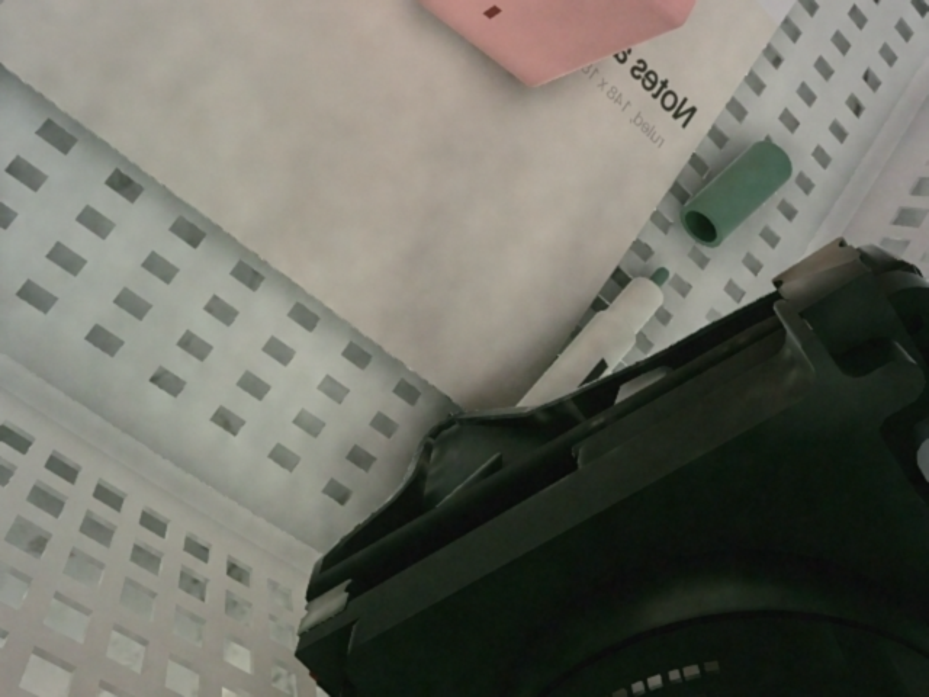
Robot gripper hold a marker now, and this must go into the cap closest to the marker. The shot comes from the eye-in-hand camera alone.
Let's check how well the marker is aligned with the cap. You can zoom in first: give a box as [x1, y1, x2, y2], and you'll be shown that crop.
[560, 200, 760, 400]
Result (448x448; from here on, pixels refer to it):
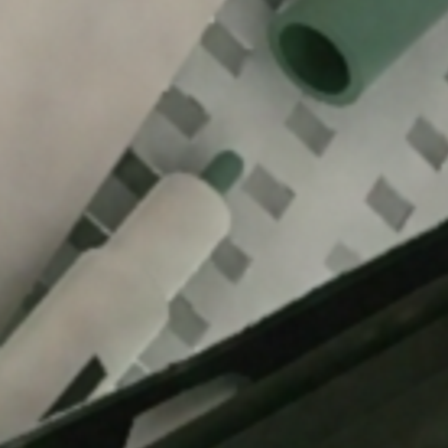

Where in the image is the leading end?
(235, 157)

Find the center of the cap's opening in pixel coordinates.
(314, 59)

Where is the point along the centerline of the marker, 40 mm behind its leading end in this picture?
(38, 389)

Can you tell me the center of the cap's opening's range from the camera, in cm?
23.3 cm

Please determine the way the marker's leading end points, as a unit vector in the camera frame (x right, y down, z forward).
[0.64, -0.68, 0.37]

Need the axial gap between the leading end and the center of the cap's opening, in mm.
11.9 mm

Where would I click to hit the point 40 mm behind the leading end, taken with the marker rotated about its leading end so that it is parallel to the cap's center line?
(3, 375)

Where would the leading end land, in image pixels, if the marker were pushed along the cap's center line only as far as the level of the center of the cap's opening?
(299, 96)

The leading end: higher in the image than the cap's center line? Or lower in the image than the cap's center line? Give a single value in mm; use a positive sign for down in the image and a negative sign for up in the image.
2.0

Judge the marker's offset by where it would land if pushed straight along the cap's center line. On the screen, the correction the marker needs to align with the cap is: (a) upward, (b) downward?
(a) upward

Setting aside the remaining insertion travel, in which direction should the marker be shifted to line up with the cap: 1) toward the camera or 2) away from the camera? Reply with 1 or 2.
1

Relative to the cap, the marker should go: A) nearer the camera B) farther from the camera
A

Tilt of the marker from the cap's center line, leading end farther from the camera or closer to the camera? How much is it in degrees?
Farther, 6°

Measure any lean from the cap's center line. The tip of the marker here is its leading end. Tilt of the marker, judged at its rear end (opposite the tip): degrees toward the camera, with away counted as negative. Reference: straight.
6°

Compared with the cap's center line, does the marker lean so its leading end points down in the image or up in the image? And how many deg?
Up, 5°

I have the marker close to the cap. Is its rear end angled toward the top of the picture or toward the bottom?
Bottom
